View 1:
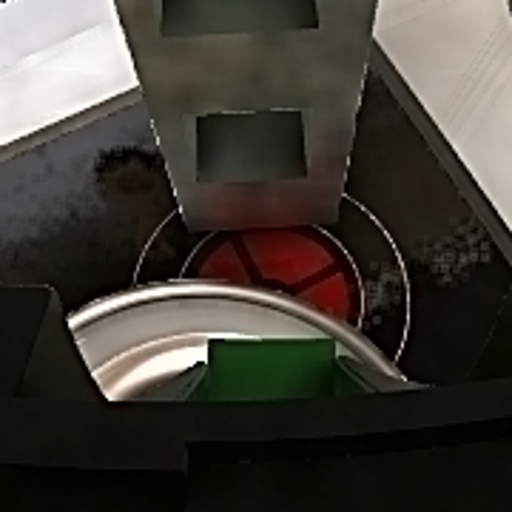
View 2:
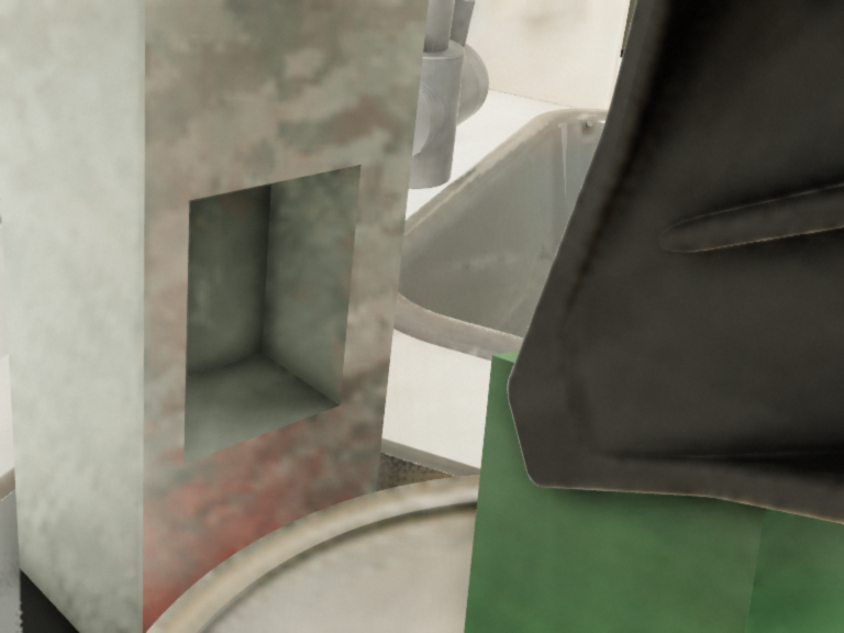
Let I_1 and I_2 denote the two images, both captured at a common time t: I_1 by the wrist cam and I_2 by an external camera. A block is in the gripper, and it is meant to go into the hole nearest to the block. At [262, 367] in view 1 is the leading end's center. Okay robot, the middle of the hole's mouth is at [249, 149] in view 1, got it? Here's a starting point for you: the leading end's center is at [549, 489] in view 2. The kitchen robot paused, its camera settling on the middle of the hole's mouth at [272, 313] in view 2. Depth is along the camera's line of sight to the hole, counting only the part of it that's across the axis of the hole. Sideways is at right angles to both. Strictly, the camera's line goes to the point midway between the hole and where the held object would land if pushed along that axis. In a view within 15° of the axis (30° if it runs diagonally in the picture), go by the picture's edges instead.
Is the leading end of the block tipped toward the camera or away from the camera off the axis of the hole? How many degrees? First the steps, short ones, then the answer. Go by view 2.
If it were straight, the block would be seen about 61° from end-on
It's seen about 54° from end-on
Its back end leans 61 - 54 = 7° toward the camera, so its leading end points away from the camera
Final answer: Away, 7°

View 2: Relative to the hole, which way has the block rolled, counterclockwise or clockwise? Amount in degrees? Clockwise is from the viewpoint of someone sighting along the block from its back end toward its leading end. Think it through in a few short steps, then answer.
Across its leading end, its midline runs from [533, 629] to [567, 341]
Matched to the hole, that would run from [547, 622] to [552, 345]
So it's rolled about 8° clockwise
Final answer: Clockwise, 8°

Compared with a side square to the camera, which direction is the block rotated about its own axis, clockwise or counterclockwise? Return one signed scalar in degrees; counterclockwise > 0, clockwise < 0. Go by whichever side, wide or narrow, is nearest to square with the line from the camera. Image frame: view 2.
26
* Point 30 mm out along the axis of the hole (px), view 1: [255, 259]
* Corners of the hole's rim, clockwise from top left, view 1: [180, 114], [313, 106], [307, 177], [197, 183]
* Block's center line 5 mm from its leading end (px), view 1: [263, 387]
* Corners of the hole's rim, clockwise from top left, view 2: [189, 200], [361, 164], [340, 405], [183, 463]
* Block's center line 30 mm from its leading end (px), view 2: [757, 580]
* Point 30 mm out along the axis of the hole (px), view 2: [403, 397]
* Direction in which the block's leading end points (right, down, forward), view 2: [-0.68, -0.23, 0.70]
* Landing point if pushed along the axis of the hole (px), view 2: [273, 312]
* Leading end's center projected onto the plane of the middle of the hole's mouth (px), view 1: [250, 149]

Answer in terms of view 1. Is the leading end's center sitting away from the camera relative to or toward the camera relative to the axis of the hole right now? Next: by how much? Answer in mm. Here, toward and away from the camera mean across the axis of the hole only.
Toward, 0.1 mm
